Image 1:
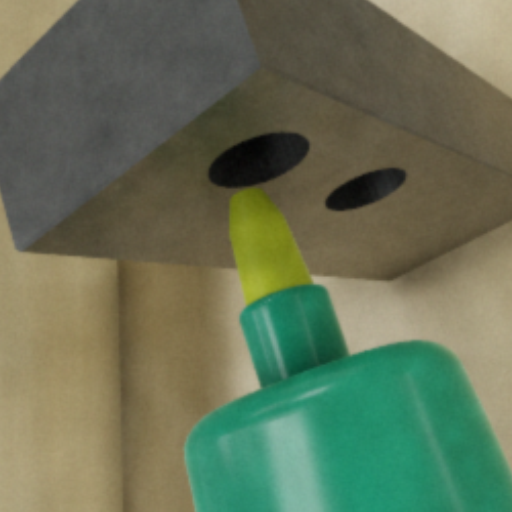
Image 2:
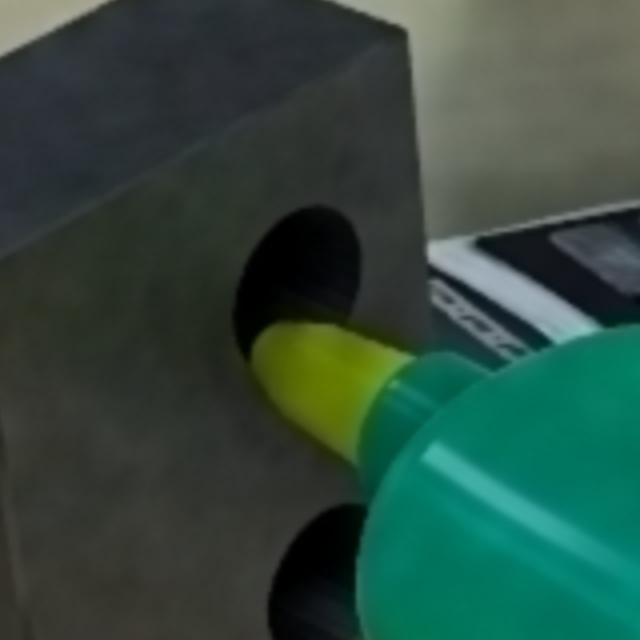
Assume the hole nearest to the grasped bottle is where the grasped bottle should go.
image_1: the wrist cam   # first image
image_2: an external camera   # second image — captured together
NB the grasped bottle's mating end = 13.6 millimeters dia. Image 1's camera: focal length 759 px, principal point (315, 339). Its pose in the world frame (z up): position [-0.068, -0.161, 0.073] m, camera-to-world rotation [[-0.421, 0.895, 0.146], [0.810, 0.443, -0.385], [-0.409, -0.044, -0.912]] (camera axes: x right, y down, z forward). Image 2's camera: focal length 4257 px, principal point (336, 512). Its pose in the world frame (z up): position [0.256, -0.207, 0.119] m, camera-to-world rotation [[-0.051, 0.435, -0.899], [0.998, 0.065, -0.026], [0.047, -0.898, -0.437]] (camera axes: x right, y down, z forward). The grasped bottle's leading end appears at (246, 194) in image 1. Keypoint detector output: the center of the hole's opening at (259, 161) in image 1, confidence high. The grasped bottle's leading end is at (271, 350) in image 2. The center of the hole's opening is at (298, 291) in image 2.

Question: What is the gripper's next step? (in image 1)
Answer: Tilt the grasped bottle's back end 3° nearer to the camera, pivoting on its leading end. Move the grasped bottle 3 mm to the right and 5 mm nearer to the camera. Then push it straight in.
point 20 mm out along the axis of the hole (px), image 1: (303, 291)
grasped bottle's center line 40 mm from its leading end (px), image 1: (333, 454)
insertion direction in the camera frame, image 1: [-0.32, -0.93, 0.19]
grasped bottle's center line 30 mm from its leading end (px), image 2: (529, 489)
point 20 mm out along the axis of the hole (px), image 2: (472, 367)
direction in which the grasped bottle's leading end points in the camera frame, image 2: [-0.69, -0.39, 0.62]
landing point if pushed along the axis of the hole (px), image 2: (254, 342)
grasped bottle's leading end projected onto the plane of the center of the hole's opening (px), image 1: (242, 182)
